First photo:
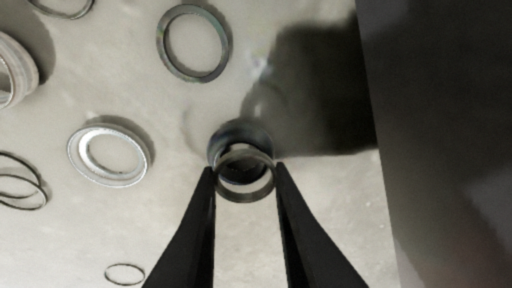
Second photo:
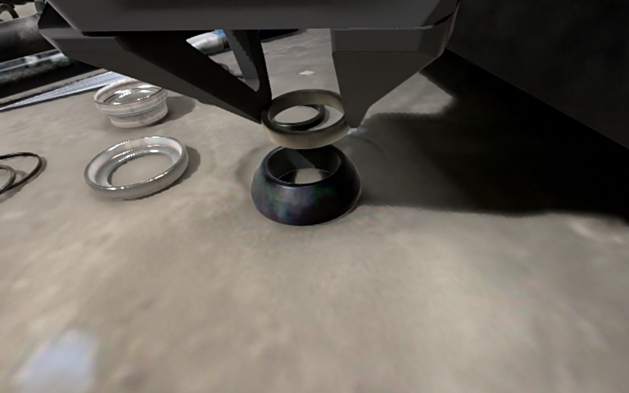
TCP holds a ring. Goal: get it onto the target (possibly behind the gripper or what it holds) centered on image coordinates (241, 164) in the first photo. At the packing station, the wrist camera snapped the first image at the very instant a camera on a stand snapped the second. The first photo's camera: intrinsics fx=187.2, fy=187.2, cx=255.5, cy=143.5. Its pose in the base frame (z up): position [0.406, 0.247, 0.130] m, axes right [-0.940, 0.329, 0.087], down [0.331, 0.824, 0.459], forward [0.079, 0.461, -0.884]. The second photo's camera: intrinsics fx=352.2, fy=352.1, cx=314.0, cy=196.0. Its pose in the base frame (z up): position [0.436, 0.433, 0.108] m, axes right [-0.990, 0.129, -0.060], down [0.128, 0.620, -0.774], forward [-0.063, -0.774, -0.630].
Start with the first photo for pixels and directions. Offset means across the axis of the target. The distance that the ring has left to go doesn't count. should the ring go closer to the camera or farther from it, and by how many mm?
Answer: farther from the camera, 3.6 mm
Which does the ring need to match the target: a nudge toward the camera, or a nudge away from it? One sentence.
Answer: It needs a nudge away from the camera.
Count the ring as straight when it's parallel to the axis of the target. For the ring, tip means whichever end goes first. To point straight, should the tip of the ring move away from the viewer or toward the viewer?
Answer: away
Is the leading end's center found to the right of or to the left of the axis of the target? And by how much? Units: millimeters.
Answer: right, 2.1 mm
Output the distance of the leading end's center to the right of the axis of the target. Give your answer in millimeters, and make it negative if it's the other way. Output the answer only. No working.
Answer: 2.1
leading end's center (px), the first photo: (245, 174)
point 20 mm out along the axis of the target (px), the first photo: (241, 184)
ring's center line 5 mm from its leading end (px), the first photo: (245, 180)
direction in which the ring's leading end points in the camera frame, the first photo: [-0.09, -0.52, 0.85]
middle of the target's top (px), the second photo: (303, 161)
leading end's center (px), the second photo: (307, 123)
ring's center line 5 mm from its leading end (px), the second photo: (306, 111)
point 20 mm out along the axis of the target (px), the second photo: (299, 116)
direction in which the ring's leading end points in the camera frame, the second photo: [0.08, 0.73, 0.68]
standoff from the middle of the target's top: 15.5 mm
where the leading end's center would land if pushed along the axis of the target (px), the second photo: (310, 156)
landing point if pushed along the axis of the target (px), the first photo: (244, 159)
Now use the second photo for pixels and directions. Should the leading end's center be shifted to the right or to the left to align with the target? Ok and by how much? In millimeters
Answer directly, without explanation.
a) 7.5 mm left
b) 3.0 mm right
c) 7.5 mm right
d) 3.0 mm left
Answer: d
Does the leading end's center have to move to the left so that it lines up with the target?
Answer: yes
